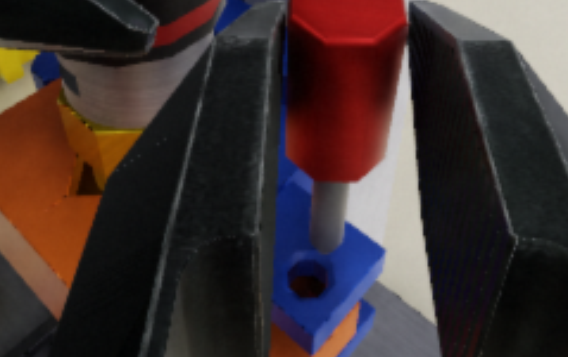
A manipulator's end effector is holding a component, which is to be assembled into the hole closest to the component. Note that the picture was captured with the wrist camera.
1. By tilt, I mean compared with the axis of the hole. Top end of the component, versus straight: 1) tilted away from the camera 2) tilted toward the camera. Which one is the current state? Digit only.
2
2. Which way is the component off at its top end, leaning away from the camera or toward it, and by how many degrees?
Toward the camera, 3°
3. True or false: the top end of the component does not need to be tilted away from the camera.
False
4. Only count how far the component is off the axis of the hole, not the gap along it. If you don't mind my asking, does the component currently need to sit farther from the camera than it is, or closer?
closer
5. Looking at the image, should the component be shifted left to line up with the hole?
Yes
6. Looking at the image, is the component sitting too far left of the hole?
No
